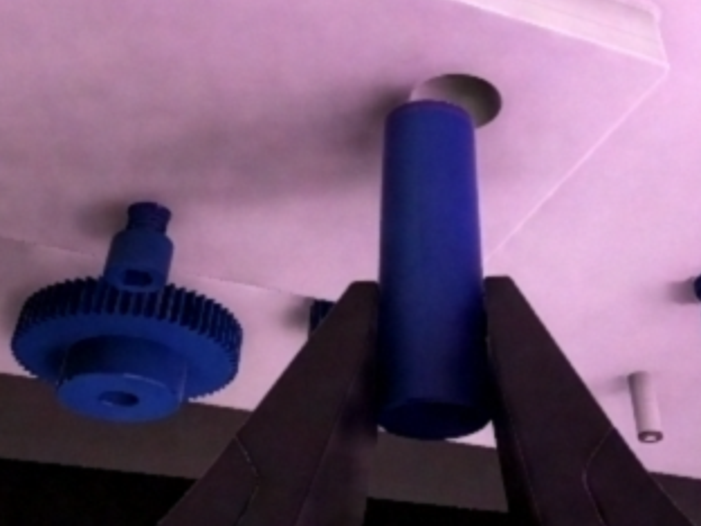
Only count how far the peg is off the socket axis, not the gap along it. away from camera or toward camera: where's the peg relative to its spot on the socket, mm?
toward camera, 2.8 mm
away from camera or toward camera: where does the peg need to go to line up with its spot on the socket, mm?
away from camera, 2.8 mm
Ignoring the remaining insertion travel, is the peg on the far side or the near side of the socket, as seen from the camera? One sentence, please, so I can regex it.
It is on the near side.
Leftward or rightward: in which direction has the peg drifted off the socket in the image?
Leftward
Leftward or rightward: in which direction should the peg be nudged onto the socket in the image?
Rightward
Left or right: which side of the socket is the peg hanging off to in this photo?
left
